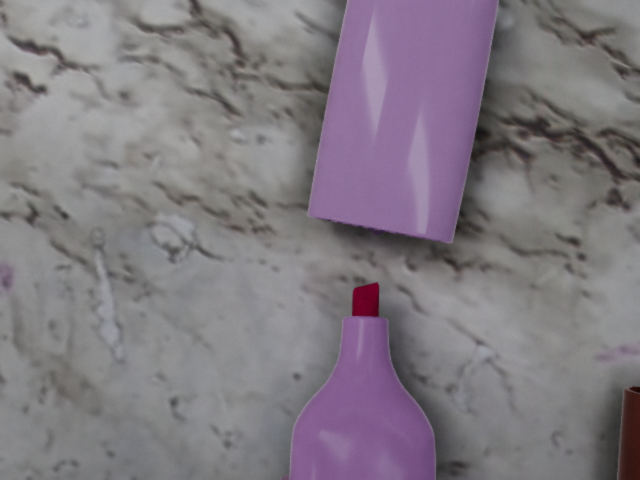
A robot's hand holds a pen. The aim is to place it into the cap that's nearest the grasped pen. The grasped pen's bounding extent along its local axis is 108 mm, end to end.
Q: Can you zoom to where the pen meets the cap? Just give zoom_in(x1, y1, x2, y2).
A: zoom_in(210, 150, 520, 460)
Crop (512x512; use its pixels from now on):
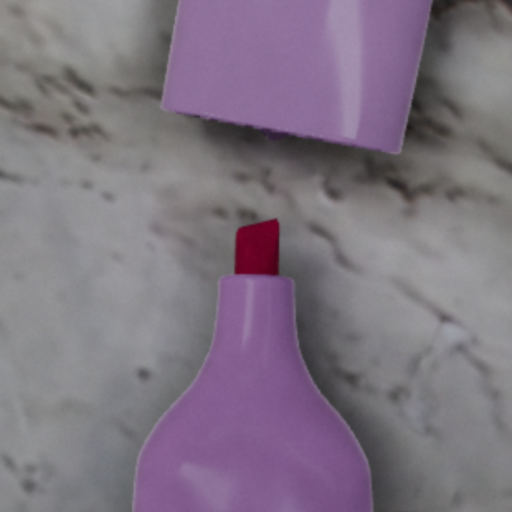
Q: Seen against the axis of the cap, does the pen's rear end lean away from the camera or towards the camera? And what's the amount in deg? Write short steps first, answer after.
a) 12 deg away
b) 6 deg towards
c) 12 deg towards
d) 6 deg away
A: If it were straight, the pen would be seen about 94° from end-on
It's seen about 82° from end-on
Its rear end leans 94 - 82 = 12° towards the camera, so its leading end points away from the camera
So: c
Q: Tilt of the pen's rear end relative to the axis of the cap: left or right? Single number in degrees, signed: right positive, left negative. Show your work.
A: Leading end at [257, 217]
20 mm back along its center line: [253, 430]
If it were straight, that would be at [219, 420]
The difference has a component of 35.0 px right
At about 10.57 px/mm, that's 35.0 / 10.57 = 3.3 mm
Its rear end leans asin(3.3 / 20) = 9° that way, so its leading end points left
So: +9
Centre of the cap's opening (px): [279, 131]
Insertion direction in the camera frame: [0.18, -0.98, -0.02]
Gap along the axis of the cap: 8.6 mm
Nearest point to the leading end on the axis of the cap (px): [263, 217]
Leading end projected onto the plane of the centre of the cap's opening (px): [274, 130]
